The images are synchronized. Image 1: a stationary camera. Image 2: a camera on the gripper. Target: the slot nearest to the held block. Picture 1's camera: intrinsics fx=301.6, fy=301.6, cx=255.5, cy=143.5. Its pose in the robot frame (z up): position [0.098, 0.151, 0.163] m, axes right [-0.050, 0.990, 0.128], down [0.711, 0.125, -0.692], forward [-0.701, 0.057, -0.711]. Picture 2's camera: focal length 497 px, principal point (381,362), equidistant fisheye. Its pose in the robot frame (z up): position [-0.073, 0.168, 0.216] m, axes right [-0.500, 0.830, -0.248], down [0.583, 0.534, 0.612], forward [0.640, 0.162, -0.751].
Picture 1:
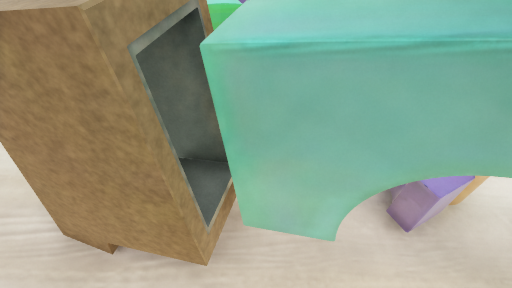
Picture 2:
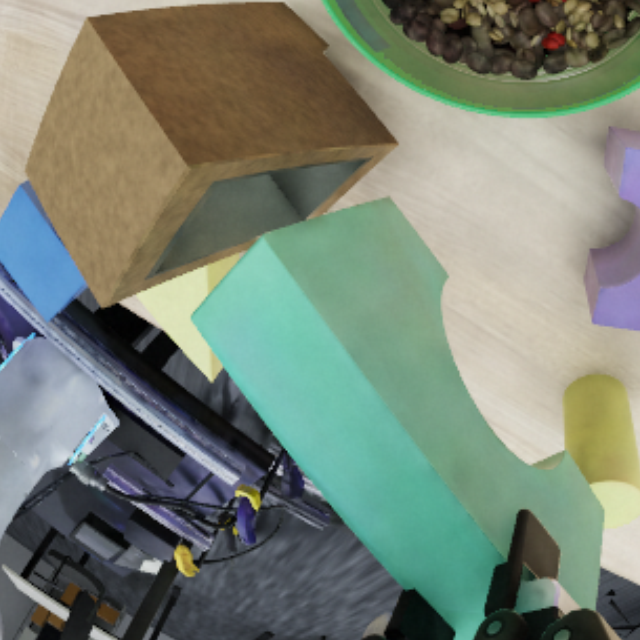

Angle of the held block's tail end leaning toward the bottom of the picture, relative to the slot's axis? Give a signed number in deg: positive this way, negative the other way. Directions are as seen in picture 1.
0
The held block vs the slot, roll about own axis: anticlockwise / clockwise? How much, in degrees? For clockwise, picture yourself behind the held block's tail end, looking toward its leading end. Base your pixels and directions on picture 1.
2 degrees clockwise
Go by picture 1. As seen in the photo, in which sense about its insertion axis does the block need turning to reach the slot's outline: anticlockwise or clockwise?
anticlockwise
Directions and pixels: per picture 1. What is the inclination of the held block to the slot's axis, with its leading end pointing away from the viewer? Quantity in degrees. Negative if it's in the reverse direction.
0
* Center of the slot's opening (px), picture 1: (203,128)
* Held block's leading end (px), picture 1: (243,123)
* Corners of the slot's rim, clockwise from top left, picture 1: (135,55), (197,5), (237,164), (207,227)
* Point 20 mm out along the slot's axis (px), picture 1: (252,132)
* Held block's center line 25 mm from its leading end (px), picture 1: (311,129)
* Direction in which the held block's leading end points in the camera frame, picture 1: [-0.95, -0.10, 0.29]
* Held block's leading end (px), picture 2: (300,245)
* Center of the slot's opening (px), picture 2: (272,206)
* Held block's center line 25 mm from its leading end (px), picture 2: (348,309)
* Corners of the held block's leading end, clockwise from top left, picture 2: (260,233), (389,194), (323,252), (187,316)
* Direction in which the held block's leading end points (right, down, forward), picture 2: [-0.60, -0.80, -0.10]
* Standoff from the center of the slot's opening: 16.4 mm
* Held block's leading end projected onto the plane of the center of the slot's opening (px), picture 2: (270,205)
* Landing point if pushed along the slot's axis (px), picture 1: (203,120)
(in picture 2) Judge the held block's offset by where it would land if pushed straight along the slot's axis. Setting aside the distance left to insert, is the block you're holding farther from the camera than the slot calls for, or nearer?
Nearer
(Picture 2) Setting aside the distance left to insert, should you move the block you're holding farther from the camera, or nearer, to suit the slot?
Farther
